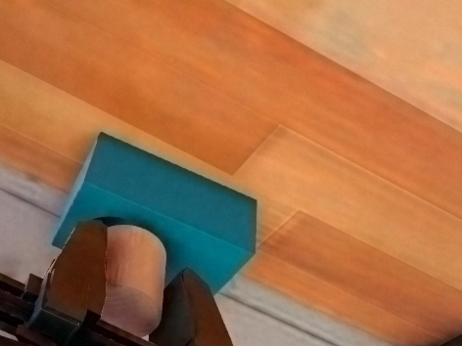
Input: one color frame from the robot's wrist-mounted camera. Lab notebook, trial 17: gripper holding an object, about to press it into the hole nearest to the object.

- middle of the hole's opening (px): x=116, y=243
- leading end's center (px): x=127, y=253
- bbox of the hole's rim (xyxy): [79, 216, 154, 267]
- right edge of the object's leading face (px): x=165, y=260
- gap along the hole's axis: 8.7 mm
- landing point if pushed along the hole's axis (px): x=131, y=235
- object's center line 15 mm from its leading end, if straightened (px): x=119, y=285

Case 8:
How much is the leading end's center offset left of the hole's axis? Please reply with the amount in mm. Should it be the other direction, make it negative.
-4.9

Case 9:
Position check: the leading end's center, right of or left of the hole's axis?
right

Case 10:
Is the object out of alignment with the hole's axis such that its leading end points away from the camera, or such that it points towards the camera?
away

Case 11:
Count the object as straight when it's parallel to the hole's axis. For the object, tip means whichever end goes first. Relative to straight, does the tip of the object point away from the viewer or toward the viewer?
away

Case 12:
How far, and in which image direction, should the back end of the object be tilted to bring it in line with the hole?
3° to the left

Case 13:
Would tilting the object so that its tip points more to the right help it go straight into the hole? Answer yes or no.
yes

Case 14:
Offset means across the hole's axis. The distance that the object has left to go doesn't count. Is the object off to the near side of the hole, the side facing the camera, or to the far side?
near

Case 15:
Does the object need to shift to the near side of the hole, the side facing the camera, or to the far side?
far
